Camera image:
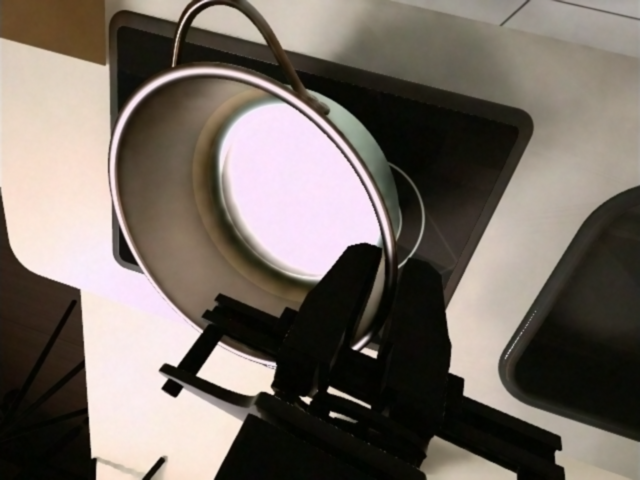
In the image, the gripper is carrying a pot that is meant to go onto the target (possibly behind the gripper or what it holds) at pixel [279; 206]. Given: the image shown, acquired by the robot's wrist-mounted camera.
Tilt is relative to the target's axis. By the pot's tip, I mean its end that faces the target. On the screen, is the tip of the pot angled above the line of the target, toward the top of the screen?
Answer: Yes
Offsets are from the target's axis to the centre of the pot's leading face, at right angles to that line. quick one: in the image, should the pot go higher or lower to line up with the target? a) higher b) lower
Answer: b
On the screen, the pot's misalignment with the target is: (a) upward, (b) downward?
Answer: (a) upward
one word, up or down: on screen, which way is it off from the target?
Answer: up
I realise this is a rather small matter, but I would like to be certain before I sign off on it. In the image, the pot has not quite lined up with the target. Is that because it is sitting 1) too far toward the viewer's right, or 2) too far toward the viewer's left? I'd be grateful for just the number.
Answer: 1
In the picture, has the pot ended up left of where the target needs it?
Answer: No
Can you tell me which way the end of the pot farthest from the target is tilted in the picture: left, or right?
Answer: Left
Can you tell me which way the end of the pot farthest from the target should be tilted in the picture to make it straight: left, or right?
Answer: Right
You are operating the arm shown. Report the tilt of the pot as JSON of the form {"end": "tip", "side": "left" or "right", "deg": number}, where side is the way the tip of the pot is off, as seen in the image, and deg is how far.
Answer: {"end": "tip", "side": "right", "deg": 12}
